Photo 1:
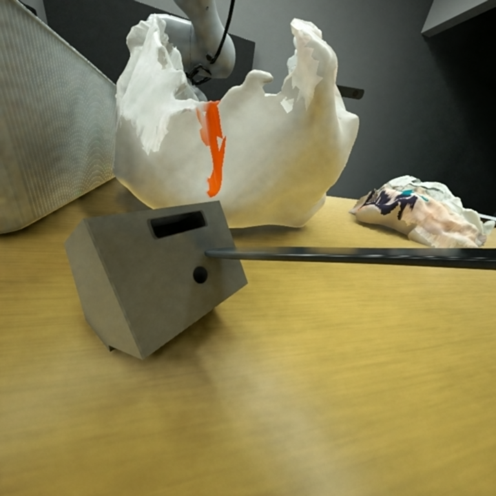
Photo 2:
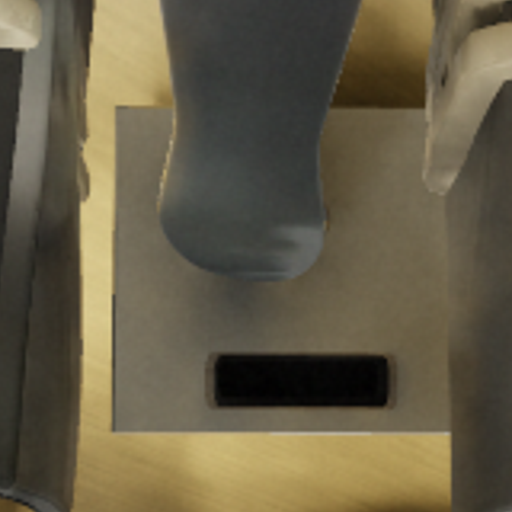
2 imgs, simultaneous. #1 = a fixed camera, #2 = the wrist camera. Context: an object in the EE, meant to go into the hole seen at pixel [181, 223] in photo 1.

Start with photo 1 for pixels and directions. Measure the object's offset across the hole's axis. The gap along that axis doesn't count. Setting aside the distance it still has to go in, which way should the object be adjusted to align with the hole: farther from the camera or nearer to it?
Nearer

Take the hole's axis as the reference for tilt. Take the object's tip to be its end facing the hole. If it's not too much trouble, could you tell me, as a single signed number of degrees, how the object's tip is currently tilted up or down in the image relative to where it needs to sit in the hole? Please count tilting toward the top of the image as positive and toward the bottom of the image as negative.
+11°

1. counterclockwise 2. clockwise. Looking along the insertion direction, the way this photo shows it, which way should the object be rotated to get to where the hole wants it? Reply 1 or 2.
1

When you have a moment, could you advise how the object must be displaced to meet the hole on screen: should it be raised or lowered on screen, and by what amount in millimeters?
Raised, 15 mm

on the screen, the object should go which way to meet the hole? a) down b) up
b

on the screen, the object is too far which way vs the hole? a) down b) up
a
